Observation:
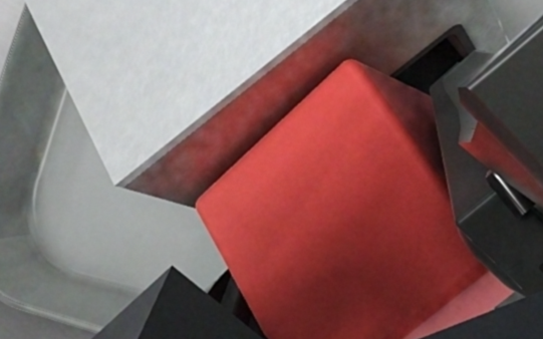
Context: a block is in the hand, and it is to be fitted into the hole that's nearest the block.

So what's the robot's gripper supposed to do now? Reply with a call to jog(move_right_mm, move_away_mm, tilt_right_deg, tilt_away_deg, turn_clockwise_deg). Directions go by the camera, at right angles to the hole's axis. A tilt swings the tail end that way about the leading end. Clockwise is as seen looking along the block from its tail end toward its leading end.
jog(13.6, 14.6, 0, -1, 9)

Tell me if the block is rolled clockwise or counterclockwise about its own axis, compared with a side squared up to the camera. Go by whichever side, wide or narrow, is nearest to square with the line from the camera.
counterclockwise
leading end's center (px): [327, 145]
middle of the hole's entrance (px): [403, 126]
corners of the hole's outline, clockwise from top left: [287, 161], [454, 31], [495, 98], [364, 199]
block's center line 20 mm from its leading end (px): [388, 236]
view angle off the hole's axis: 67°
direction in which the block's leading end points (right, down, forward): [-0.54, -0.74, 0.39]

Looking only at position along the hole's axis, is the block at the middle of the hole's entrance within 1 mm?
yes
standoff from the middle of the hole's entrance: 1 mm
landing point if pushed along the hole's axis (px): [324, 141]
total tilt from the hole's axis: 1°
